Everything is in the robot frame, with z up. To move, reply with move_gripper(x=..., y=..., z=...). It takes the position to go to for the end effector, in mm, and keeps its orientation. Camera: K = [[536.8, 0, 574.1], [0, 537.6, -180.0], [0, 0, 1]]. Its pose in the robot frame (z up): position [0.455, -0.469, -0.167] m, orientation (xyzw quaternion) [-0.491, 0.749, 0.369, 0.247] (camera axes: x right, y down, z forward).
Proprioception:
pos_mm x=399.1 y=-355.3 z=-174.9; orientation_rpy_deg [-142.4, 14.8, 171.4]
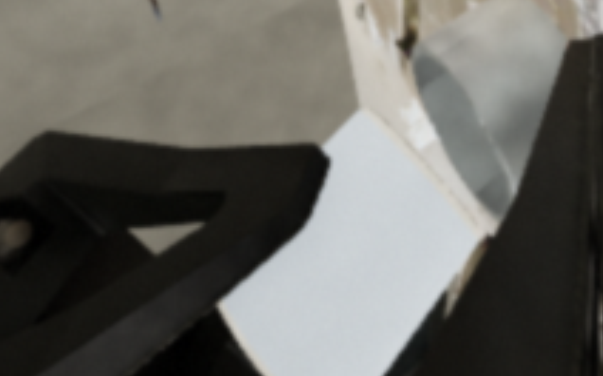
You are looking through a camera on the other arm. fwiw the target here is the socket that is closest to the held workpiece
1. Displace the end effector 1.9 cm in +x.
move_gripper(x=418.1, y=-355.3, z=-174.9)
